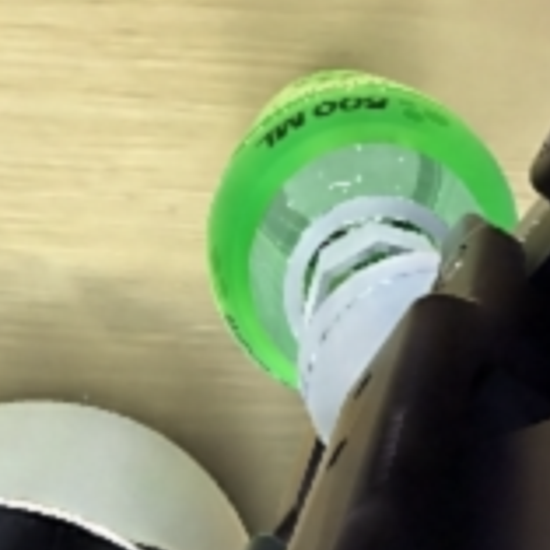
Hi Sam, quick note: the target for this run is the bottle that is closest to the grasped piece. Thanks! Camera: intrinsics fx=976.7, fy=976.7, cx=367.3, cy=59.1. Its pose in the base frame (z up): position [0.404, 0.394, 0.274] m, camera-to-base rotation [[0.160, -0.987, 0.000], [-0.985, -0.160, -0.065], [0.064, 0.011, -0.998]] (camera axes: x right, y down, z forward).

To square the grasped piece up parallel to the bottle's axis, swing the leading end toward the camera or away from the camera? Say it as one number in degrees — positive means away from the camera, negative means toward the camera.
24.8
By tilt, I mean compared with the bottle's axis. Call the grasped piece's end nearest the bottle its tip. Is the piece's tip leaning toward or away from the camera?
It's leaning toward the camera.
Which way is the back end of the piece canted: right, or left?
It's canted right.
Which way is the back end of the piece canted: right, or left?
It's canted right.
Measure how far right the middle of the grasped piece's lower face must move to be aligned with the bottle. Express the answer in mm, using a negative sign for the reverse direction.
-0.1
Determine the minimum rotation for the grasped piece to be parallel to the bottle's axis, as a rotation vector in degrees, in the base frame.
[-22, 16, 0]
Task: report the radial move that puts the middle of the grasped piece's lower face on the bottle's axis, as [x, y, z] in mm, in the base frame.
[0.5, 0.4, 0.0]
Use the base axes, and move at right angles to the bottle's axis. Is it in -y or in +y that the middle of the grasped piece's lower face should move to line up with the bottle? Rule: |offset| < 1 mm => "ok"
ok
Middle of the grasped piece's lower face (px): (396, 345)
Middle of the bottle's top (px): (388, 323)
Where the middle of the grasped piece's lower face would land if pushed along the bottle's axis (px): (391, 327)
